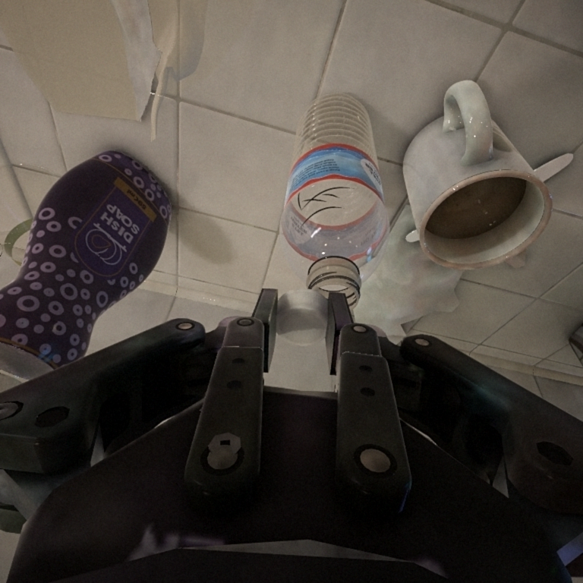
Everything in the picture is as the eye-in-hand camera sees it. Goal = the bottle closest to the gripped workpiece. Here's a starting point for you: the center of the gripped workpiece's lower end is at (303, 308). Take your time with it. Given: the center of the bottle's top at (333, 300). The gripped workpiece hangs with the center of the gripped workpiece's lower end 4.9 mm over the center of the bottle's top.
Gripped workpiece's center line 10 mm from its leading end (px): (302, 324)
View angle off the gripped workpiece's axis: 43°
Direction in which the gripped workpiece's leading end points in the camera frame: [0.08, -0.65, 0.76]
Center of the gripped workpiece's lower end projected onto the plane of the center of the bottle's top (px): (303, 301)
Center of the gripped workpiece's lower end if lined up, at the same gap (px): (333, 308)

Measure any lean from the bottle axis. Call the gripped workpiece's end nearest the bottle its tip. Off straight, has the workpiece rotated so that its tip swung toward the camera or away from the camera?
Away from the camera

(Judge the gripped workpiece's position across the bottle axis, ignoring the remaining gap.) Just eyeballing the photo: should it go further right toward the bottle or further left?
It should go further right.

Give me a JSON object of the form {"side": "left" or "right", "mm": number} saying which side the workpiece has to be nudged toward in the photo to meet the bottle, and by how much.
{"side": "right", "mm": 14.3}

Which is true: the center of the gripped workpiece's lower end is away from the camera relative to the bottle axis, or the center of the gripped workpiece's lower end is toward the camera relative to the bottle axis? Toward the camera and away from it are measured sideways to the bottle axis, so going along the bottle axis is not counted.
Away

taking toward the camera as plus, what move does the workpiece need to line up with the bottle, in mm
+1.4 mm
